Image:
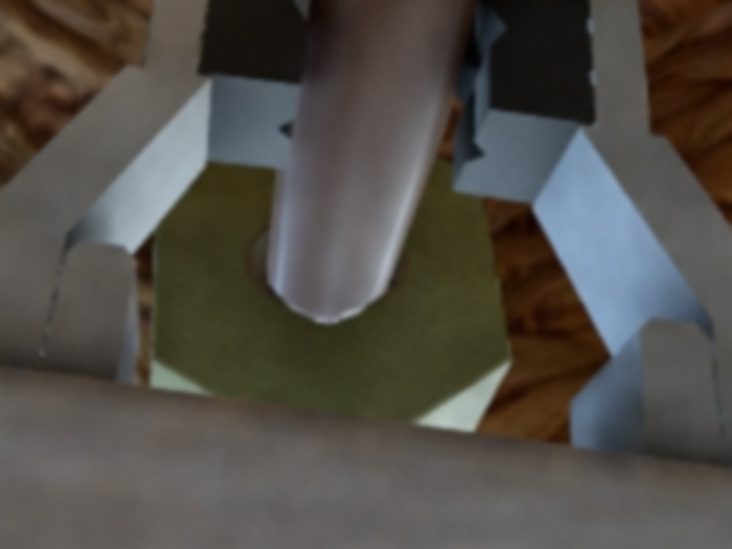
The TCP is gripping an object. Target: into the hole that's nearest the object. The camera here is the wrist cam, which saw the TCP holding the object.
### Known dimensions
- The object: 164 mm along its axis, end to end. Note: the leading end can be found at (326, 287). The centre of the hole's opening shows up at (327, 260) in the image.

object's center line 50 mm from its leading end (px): (377, 74)
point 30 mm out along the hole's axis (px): (353, 155)
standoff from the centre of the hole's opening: 16.5 mm
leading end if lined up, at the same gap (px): (341, 205)
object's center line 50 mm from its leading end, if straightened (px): (381, 72)
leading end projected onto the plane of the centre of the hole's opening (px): (313, 339)

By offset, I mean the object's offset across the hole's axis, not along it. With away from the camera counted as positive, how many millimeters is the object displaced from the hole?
-12.7 mm
